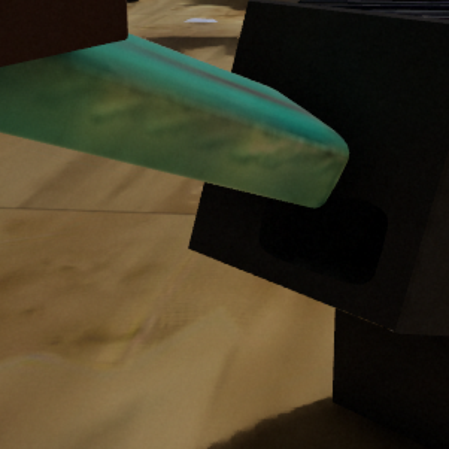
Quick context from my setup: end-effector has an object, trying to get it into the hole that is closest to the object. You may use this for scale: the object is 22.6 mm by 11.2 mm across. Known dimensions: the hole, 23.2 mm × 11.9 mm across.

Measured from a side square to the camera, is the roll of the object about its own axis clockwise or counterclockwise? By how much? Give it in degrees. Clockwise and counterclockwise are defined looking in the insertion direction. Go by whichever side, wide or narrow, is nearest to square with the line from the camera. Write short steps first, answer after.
Across its leading end, its midline runs from (276, 179) to (311, 113)
Square to the camera, that would run from (282, 183) to (305, 110)
So it's rolled about 15° clockwise
So: clockwise, 15°

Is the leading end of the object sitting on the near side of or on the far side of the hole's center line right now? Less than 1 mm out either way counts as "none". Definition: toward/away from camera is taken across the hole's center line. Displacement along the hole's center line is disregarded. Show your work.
Leading end at (293, 147), hole at (319, 230)
Gap along the axis ≈ 3.2 mm
Pushed straight in, it lands at (308, 151)
Its miss has a component of 28.9 px to the far side
Scale that way ≈ 5.21 px/mm
Offset = 28.9 / 5.21 = 5.5 mm
So: far side

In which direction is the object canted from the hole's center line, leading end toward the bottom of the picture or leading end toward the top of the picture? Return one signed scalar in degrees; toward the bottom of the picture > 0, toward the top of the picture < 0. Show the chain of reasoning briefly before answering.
Leading end at (293, 147)
30 mm back along its center line: (132, 96)
If it were straight, that would be at (129, 101)
The difference has a component of 5.5 px toward the top of the picture
At about 8.61 px/mm, that's 5.5 / 8.61 = 0.6 mm
Its rear end leans asin(0.6 / 30) = 1° that way, so its leading end points toward the bottom of the picture
So: 1

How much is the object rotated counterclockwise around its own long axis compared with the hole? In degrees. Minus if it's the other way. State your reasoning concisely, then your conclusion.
Across its leading end, its midline runs from (276, 179) to (311, 113)
Matched to the hole, that would run from (283, 183) to (304, 110)
So it's rolled about 17° clockwise
So: -17

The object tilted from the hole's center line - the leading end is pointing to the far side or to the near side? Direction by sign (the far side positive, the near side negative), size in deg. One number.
1
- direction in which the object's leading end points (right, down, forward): [0.66, 0.05, 0.75]
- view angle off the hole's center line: 40°
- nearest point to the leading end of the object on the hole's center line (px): (305, 228)
